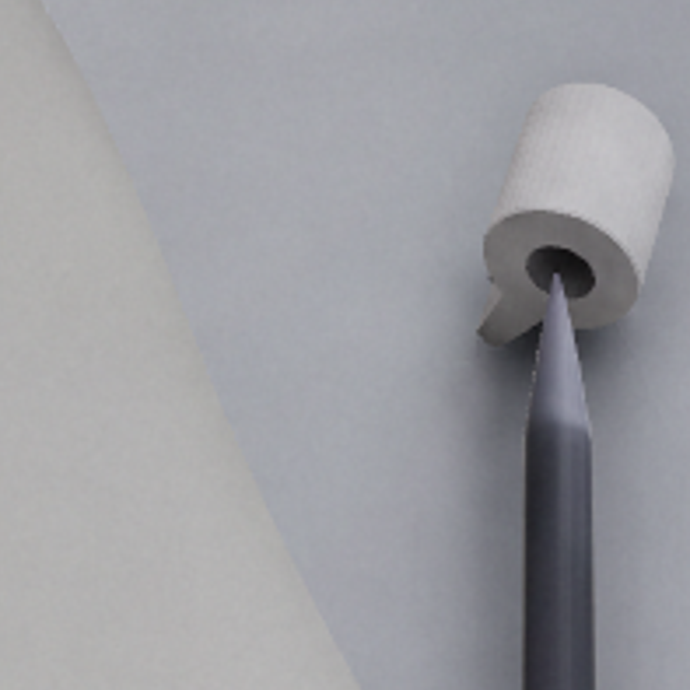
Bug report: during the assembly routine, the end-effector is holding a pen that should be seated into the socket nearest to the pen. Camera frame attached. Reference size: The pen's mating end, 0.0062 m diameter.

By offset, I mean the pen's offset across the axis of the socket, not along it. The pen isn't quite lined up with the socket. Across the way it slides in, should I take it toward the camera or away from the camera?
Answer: away
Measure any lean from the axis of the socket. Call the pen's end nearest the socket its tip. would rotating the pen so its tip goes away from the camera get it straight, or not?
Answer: no
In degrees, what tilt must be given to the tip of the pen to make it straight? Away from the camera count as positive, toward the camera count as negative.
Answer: -3°
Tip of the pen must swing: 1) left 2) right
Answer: 2
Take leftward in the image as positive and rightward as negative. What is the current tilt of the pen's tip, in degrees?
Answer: 15°
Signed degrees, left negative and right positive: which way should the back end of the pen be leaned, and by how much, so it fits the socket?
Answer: -15°
